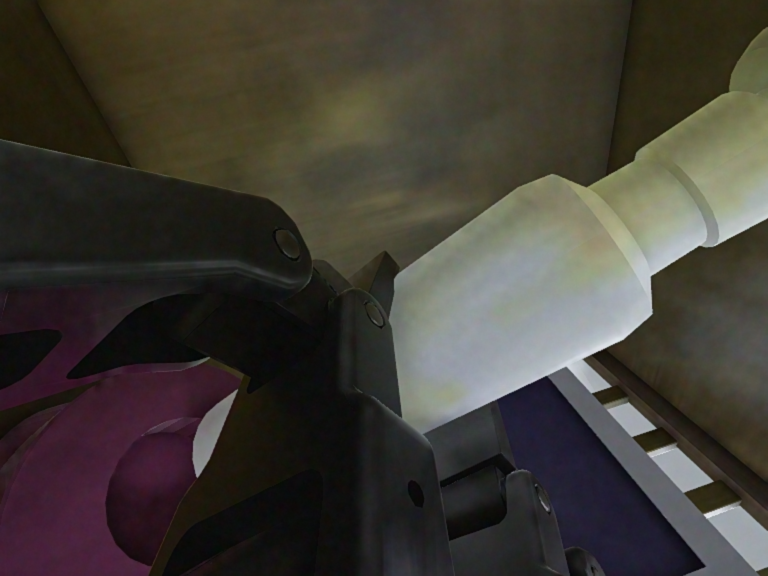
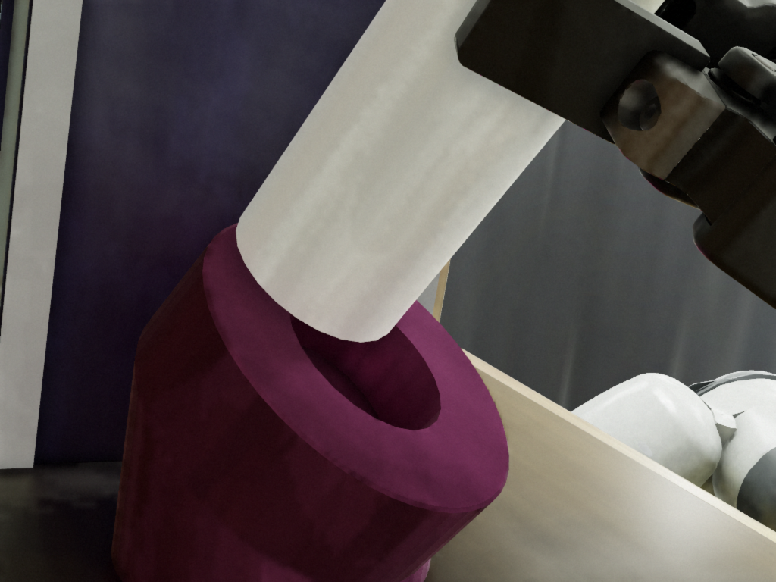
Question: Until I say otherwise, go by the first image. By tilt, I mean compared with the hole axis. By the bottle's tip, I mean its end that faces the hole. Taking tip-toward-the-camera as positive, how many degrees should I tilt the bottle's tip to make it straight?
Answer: -2 degrees
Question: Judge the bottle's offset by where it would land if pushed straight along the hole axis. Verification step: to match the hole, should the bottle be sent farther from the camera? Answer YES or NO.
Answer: NO
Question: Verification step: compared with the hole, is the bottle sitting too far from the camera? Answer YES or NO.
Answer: YES
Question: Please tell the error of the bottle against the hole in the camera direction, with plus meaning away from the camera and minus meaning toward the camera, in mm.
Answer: +20.2 mm
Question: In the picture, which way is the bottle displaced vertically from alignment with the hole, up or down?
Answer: Up
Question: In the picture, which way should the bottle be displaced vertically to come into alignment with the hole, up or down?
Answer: Down
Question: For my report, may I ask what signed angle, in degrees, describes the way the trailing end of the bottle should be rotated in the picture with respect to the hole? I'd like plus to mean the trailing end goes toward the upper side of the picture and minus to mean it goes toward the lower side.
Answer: -5°
